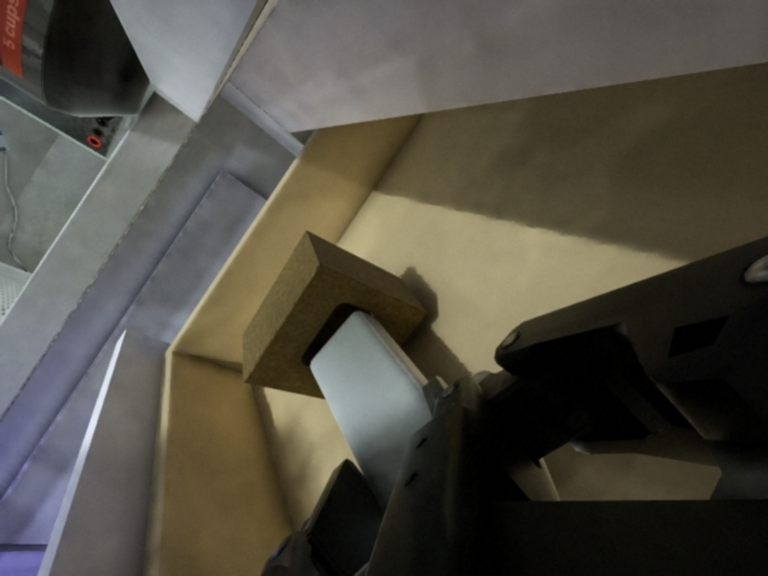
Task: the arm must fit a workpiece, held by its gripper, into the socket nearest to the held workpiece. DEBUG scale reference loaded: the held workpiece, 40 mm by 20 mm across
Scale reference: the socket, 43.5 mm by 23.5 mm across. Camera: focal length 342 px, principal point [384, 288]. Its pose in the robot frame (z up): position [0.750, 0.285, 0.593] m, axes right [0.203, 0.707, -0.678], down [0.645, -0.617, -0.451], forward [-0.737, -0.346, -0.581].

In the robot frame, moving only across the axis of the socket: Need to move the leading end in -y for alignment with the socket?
Yes
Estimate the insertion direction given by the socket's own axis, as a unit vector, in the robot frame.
[-0.98, -0.19, 0.00]
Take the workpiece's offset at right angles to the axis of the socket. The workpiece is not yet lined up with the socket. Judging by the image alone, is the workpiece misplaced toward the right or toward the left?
Toward the right
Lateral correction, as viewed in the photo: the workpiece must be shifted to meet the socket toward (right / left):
Left
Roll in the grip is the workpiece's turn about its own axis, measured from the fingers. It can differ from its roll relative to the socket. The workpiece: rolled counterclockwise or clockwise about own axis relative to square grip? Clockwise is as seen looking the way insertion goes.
Counterclockwise
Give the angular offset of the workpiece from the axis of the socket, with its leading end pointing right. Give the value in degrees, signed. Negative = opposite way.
-9
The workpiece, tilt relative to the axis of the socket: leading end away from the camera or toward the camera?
Toward
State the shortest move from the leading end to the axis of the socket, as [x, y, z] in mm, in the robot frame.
[0.3, -1.7, 1.2]
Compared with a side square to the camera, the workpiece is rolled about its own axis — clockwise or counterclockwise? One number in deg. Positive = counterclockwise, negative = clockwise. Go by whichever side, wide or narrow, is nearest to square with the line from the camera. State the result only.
22
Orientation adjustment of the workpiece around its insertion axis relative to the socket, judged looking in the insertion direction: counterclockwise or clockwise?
counterclockwise
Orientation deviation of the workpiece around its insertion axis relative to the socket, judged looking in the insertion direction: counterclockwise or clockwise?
clockwise
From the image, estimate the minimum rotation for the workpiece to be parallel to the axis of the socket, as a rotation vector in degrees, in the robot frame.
[1, -8, -6]
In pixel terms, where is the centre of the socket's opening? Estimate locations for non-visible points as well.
[337, 338]
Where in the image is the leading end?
[342, 340]
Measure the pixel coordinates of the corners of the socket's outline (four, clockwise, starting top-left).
[340, 299], [377, 314], [334, 373], [296, 363]
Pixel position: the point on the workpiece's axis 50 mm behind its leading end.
[390, 413]
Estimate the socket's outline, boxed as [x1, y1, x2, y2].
[296, 299, 377, 373]
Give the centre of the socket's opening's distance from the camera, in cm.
18.3 cm
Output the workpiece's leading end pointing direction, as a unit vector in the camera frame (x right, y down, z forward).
[-0.49, -0.50, 0.72]
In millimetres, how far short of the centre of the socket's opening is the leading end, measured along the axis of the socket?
2.5 mm
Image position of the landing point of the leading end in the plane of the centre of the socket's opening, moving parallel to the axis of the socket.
[341, 337]
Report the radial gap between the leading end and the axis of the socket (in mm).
2.1 mm
